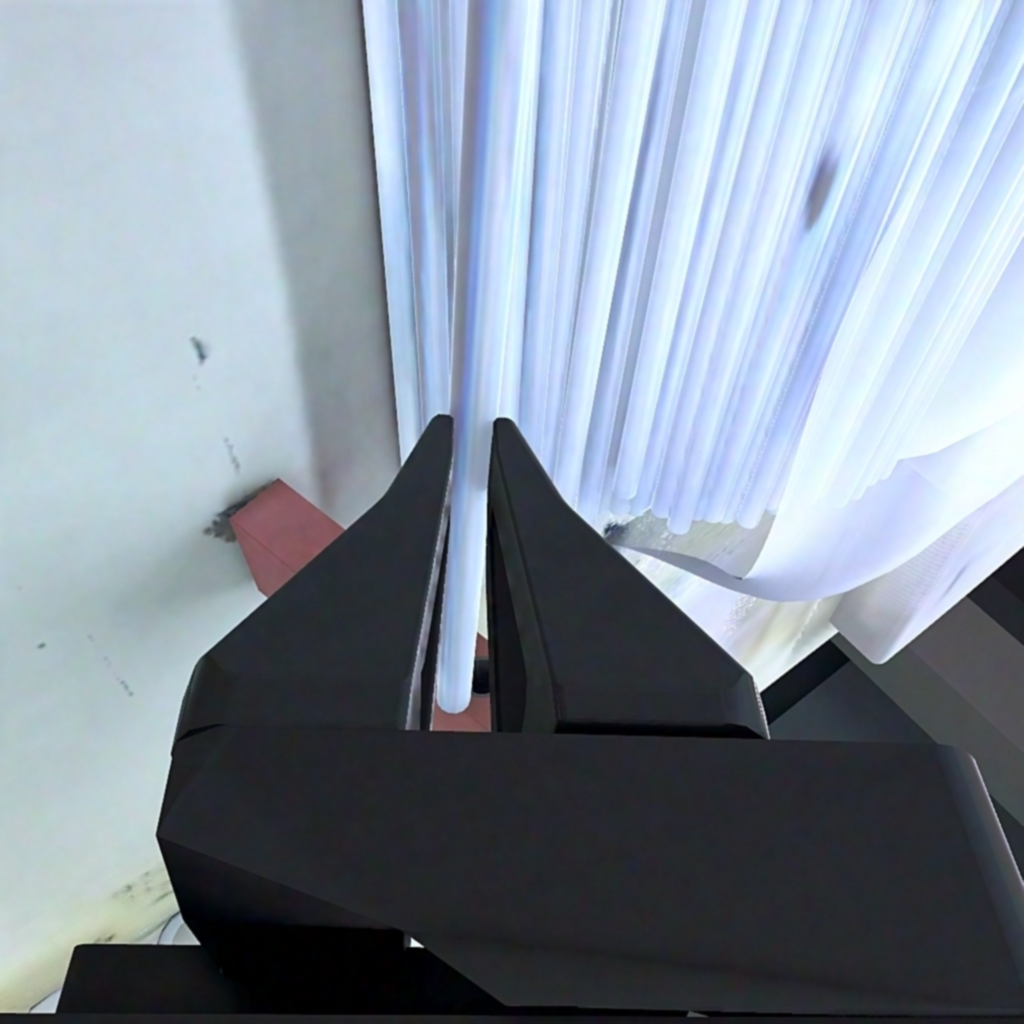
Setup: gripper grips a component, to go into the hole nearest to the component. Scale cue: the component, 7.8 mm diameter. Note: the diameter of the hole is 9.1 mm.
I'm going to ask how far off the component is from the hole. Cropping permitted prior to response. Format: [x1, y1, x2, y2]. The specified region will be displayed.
[360, 640, 510, 790]
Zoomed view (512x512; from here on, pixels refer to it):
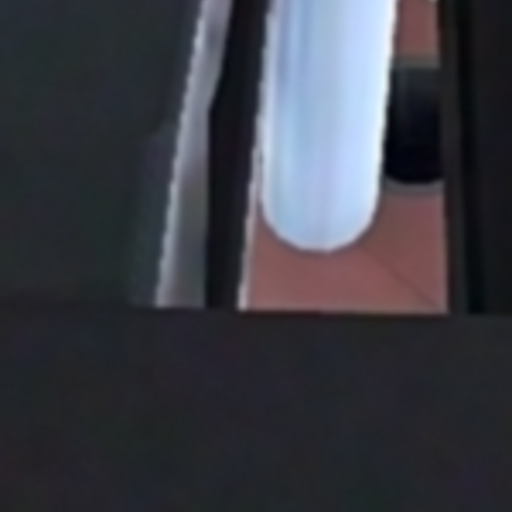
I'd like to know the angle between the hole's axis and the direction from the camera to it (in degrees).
25°
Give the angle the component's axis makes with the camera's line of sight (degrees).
29°
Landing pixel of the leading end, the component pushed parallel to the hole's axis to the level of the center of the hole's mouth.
(320, 222)
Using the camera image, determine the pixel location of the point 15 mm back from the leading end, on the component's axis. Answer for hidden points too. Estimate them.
(326, 87)
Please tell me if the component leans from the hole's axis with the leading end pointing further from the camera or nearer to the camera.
nearer
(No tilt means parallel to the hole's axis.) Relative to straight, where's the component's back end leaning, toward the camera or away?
It's leaning away from the camera.
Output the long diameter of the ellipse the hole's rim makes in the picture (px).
128 px
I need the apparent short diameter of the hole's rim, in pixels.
117 px
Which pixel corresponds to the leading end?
(318, 202)
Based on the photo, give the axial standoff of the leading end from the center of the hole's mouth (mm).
3.4 mm
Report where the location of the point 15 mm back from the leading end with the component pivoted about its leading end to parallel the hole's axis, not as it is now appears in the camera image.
(308, 106)
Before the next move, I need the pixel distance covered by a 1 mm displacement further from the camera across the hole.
13.2
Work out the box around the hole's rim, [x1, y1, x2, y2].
[353, 66, 481, 184]
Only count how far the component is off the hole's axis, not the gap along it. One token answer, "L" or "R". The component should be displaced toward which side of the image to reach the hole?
R
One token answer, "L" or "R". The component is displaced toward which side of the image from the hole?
L
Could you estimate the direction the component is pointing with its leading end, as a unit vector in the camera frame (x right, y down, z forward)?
[-0.08, 0.64, 0.77]
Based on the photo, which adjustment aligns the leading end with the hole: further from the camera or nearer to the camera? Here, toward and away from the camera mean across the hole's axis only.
further
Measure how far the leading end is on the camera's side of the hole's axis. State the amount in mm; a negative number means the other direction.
+6.6
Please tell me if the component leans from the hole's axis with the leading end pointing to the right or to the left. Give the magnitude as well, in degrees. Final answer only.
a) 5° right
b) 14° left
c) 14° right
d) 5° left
d
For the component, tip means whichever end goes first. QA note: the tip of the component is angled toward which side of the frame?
Left
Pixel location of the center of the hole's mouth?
(417, 124)
